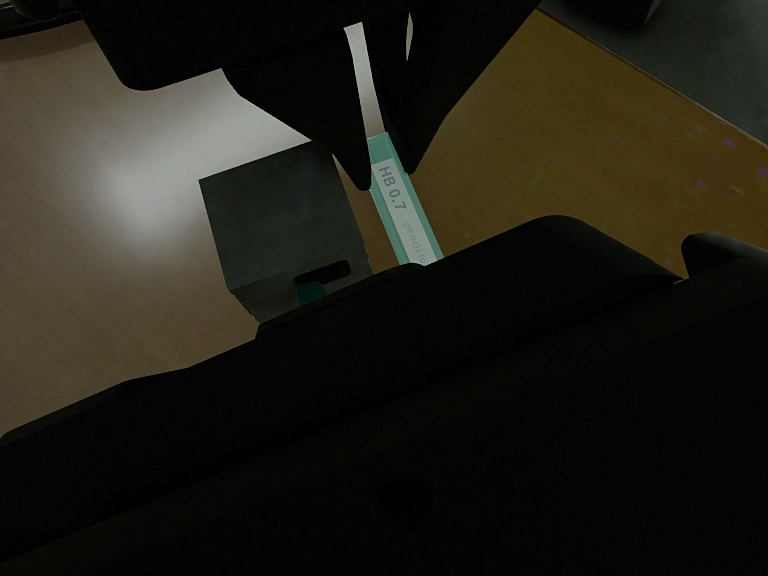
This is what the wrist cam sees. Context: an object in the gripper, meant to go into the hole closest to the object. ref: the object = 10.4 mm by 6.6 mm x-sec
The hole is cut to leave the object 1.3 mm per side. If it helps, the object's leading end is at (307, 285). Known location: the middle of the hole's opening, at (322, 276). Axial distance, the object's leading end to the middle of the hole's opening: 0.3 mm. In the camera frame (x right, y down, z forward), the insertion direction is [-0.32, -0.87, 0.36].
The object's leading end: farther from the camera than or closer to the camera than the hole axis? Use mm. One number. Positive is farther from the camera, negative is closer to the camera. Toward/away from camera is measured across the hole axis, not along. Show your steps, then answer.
Leading end at (307, 285), hole at (322, 276)
Gap along the axis ≈ 0.3 mm
Pushed straight in, it lands at (307, 283)
Its miss has a component of 2.6 px farther from the camera
Scale that way ≈ 1.8 px/mm
Offset = 2.6 / 1.8 = 1.4 mm
Final answer: 1.4
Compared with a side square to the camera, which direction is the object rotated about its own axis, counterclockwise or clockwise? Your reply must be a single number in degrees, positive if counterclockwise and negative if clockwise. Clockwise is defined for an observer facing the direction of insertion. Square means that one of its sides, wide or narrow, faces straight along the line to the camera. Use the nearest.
-10
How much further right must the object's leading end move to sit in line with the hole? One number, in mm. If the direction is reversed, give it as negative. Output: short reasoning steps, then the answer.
Leading end at (307, 285), hole at (322, 276)
Gap along the axis ≈ 0.3 mm
Pushed straight in, it lands at (307, 283)
Its miss has a component of 16.7 px left
Scale that way ≈ 4.46 px/mm
Offset = 16.7 / 4.46 = 3.7 mm
Final answer: 3.7
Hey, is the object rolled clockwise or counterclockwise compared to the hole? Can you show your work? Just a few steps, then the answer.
Across its leading end, its midline runs from (295, 288) to (320, 282)
Matched to the hole, that would run from (295, 289) to (319, 280)
So it's rolled about 15° clockwise
Final answer: Clockwise
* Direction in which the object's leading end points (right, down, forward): [-0.32, -0.87, 0.38]
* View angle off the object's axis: 65°
